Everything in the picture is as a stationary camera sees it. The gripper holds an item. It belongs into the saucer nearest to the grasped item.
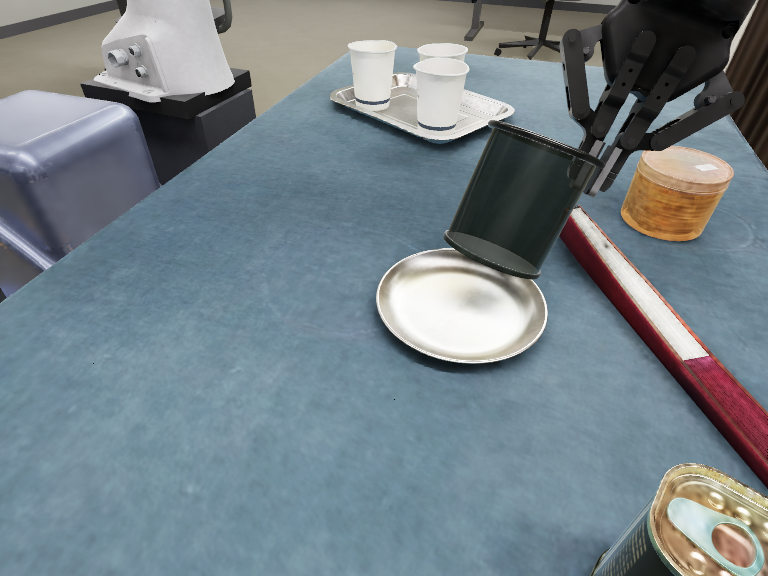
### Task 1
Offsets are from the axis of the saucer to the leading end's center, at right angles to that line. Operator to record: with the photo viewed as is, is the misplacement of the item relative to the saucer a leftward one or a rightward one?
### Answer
Rightward
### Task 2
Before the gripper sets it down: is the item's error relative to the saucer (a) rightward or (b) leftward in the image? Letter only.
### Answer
a
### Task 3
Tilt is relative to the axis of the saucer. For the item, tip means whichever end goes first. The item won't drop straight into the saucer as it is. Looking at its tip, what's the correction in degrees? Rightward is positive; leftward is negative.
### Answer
+14°
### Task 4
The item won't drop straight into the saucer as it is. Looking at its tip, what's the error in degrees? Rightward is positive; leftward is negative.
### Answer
-14°
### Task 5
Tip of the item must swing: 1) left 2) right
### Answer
2
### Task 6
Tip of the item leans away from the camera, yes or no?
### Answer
No
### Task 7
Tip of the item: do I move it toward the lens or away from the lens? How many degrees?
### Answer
Away from the lens, 23°
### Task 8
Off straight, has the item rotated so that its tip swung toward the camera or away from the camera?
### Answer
Toward the camera
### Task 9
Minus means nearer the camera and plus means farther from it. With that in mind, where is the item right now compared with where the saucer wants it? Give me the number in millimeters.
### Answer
+25.7 mm
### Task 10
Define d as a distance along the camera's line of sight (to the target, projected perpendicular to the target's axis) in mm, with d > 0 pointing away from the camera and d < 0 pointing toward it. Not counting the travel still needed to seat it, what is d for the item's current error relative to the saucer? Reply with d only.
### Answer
25.7
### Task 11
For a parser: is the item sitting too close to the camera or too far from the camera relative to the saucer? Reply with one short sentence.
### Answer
It is too far from the camera.
